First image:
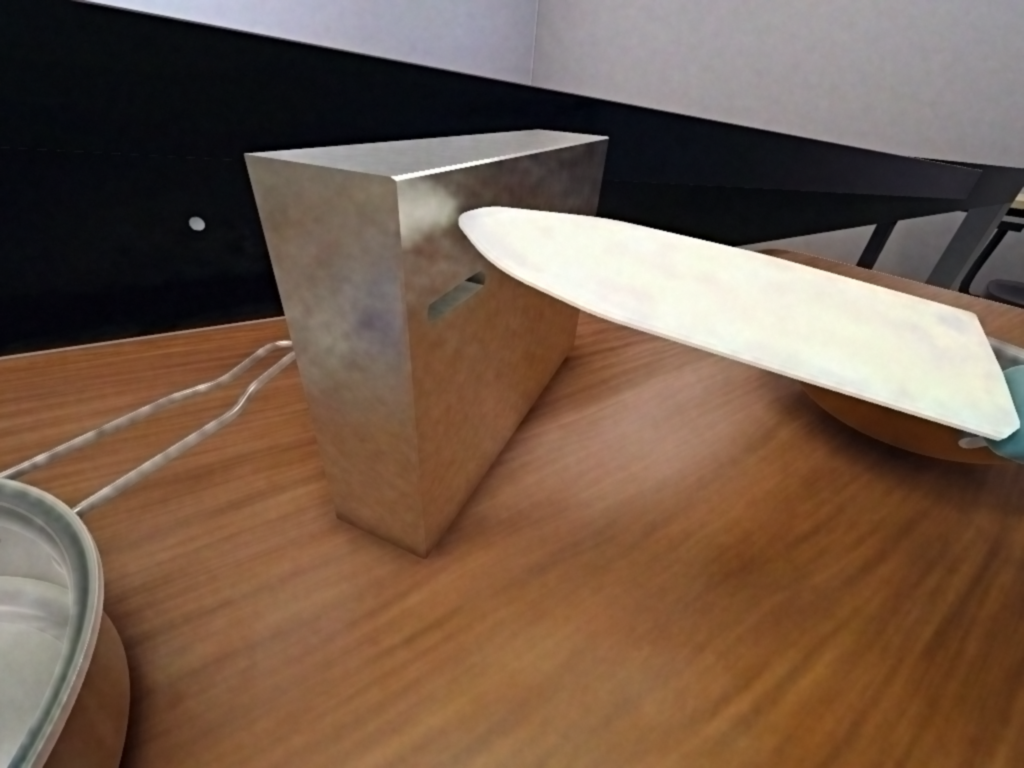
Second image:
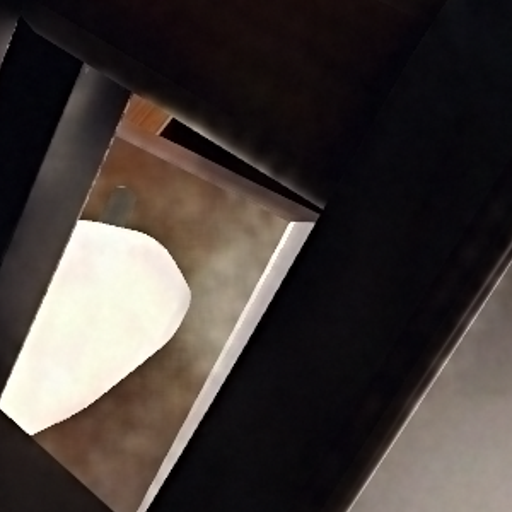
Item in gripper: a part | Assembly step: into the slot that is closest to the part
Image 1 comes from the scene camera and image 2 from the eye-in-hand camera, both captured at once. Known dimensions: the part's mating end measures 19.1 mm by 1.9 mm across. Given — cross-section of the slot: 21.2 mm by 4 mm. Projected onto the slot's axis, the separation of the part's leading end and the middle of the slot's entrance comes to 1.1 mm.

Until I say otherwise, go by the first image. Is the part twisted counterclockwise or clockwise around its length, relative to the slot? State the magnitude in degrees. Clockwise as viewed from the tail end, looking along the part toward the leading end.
18° counterclockwise

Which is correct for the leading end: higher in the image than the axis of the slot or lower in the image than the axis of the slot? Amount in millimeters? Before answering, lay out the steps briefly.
Leading end at [460, 217], slot at [459, 294]
Gap along the axis ≈ 1.1 mm
Pushed straight in, it lands at [454, 216]
Its miss has a component of 75.0 px up in the image
Scale that way ≈ 5.93 px/mm
Offset = 75.0 / 5.93 = 12.6 mm
So: 12.6 mm higher

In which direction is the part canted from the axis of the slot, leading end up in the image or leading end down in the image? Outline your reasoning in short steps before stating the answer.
Leading end at [460, 217]
50 mm back along its center line: [764, 317]
If it were straight, that would be at [803, 279]
The difference has a component of 41.4 px down in the image
At about 7.6 px/mm, that's 41.4 / 7.6 = 5.4 mm
Its tail end leans asin(5.4 / 50) = 6° that way, so its leading end points up in the image
So: Up

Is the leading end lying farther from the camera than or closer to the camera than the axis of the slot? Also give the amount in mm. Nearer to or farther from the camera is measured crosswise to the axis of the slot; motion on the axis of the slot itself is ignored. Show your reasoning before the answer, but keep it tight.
The first image: leading end at [460, 217], slot at [459, 294]
The second image: leading end at [186, 300], slot at [94, 260]
Let g be the gap along the axis, d the offset away from the first image's camera, and s the offset downward in the first image
s ≈ -12.6 mm
In the first image it looks -2.4 mm out along the axis: 0.89 g + 0.46 d + 0.04 s = -2.4
In the second image it looks 5.7 mm across the axis (down is positive): 0.64 d - 0.77 s = 5.7
Solving: g = 1.1 mm, d = -6.3 mm
So: 6.3 mm closer

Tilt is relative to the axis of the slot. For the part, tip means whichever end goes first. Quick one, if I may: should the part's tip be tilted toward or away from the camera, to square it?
Away

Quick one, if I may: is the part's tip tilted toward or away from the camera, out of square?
Toward

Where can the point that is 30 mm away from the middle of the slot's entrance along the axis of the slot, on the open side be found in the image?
[619, 333]

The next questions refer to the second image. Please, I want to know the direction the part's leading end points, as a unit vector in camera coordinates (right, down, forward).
[0.66, -0.11, 0.75]

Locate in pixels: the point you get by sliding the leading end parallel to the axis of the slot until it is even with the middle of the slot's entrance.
[189, 299]

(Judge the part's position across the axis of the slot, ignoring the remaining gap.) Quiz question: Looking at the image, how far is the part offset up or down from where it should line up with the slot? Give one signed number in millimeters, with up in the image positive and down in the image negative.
-6.3 mm

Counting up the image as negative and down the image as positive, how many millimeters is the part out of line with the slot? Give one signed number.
+6.3 mm
